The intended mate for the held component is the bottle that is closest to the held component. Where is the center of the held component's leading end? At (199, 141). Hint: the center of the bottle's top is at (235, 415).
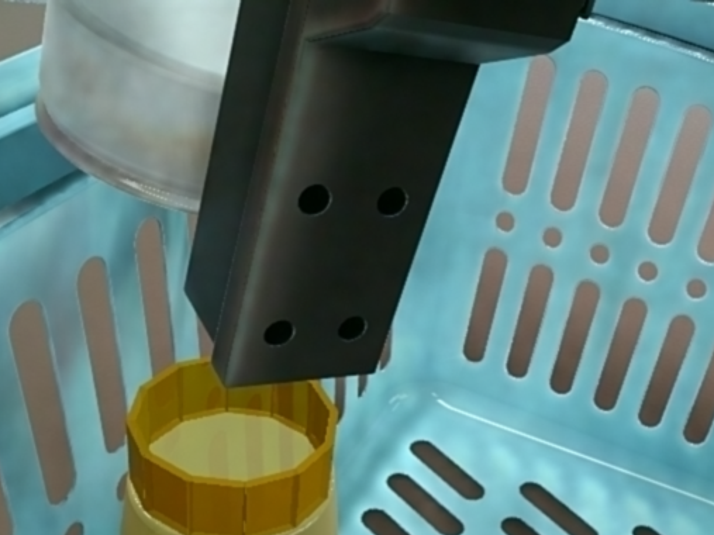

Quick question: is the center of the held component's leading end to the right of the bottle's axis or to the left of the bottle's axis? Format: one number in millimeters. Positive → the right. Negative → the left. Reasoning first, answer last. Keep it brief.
Leading end at (199, 141), bottle at (235, 415)
Gap along the axis ≈ 48.6 mm
Pushed straight on, it lands at (200, 420)
Its miss has a component of 35.5 px to the left
Scale that way ≈ 6.48 px/mm
Offset = 35.5 / 6.48 = 5.5 mm
So: -5.5
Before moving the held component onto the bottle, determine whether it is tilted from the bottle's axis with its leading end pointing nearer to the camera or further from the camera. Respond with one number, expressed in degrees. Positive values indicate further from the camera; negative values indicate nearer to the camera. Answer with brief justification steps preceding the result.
If it were straight, the held component would be seen about 63° from end-on
It's seen about 64° from end-on
Its tail end leans 64 - 63 = 1° further from the camera, so its leading end points nearer to the camera
So: -1
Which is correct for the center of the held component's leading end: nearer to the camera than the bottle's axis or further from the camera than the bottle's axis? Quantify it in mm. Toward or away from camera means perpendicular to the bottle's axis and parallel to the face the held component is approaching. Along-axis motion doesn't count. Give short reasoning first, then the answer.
Leading end at (199, 141), bottle at (235, 415)
Gap along the axis ≈ 48.6 mm
Pushed straight on, it lands at (200, 420)
Its miss has a component of 5.1 px nearer to the camera
Scale that way ≈ 4.08 px/mm
Offset = 5.1 / 4.08 = 1.2 mm
So: Nearer, 1.2 mm
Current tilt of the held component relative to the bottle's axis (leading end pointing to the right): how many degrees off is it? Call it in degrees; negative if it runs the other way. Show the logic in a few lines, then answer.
Leading end at (199, 141)
10 mm back along its center line: (213, 70)
If it were straight, that would be at (199, 68)
The difference has a component of 14.0 px to the right
At about 8.45 px/mm, that's 14.0 / 8.45 = 1.7 mm
Its tail end leans asin(1.7 / 10) = 10° that way, so its leading end points to the left
So: -10
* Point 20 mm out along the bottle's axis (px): (238, 315)
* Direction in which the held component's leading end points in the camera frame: [-0.36, 0.75, 0.55]
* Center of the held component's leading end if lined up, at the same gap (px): (243, 141)
